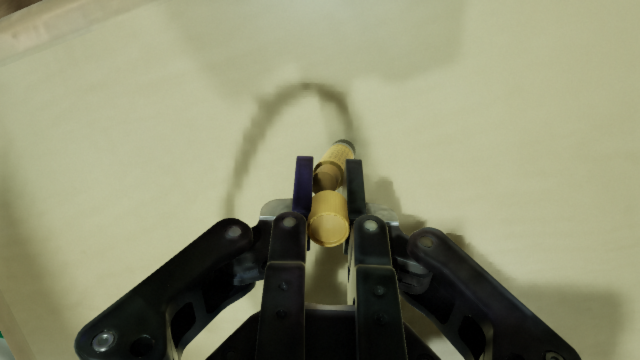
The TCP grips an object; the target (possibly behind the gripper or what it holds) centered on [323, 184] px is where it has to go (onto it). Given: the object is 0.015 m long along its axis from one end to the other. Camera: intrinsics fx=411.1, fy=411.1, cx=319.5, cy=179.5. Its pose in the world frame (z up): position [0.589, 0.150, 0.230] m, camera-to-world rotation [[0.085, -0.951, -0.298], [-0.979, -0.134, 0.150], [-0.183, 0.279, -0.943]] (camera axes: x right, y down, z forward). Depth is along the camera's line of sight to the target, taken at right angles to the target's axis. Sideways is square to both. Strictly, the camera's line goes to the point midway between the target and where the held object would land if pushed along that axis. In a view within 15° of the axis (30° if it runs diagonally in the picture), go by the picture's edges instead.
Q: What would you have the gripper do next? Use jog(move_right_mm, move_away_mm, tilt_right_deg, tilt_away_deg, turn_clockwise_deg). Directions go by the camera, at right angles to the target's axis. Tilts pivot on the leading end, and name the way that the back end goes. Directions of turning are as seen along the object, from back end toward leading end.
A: jog(-6.1, -1.1, -14, -8, 0)
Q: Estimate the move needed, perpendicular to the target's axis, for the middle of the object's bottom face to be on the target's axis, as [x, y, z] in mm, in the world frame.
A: [3.2, 5.2, 0.0]
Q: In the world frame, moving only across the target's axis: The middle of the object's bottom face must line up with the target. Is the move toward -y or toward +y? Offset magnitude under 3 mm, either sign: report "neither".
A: +y
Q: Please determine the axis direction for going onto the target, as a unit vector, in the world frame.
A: [0.00, 0.00, -1.00]
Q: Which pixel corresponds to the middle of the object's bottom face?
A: (328, 206)
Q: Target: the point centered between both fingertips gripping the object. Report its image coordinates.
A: (328, 175)
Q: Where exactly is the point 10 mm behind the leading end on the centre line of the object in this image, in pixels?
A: (328, 221)
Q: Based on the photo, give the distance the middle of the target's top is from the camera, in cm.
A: 17.5 cm
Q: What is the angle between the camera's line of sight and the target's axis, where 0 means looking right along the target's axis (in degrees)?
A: 20°
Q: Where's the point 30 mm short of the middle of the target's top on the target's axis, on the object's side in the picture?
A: (308, 209)
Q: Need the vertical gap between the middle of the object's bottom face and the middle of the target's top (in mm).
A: 16 mm
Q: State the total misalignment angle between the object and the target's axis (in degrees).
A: 16°
